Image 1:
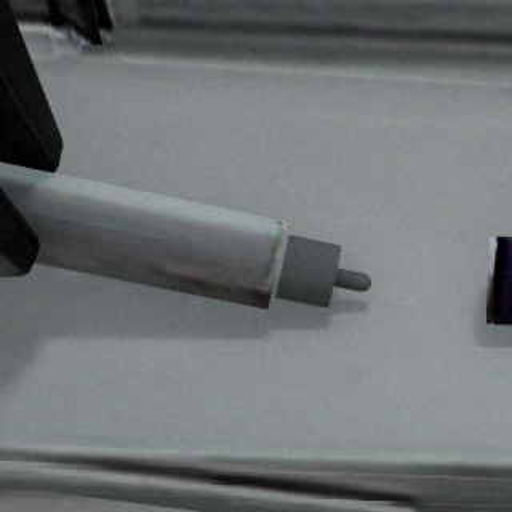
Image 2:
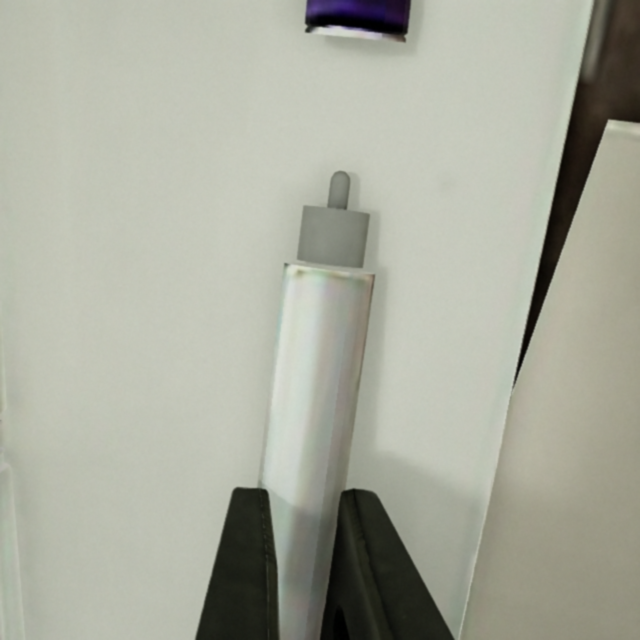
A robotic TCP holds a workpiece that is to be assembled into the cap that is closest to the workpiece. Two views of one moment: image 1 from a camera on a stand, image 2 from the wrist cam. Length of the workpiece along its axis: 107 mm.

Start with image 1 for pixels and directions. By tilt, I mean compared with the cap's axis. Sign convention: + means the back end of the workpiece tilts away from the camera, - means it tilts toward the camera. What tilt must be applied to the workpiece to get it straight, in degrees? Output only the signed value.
+11
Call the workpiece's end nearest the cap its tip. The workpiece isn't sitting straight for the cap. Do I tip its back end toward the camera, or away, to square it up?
Away
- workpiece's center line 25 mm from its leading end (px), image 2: (318, 349)
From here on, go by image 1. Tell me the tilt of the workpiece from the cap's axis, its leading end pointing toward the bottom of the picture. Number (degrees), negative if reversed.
+9
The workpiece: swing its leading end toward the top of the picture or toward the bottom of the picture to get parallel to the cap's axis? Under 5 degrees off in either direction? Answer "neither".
up
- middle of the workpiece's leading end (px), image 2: (341, 170)
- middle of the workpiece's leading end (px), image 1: (371, 284)
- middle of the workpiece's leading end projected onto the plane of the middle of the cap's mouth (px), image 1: (488, 289)
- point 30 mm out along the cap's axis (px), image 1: (279, 270)
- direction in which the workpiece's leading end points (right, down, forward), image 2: [0.13, -0.99, -0.11]
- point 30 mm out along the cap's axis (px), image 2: (331, 265)
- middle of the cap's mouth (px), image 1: (488, 279)
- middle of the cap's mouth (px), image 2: (355, 37)
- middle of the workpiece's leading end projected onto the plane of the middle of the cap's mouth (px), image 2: (355, 37)
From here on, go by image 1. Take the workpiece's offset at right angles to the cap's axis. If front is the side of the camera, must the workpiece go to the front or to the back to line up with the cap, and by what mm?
To the front, 2 mm.
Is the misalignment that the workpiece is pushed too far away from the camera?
Yes
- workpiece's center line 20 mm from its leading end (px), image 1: (230, 255)
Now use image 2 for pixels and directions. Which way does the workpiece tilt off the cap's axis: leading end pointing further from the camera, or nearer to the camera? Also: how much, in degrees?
15 degrees further
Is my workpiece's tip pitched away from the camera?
Yes.
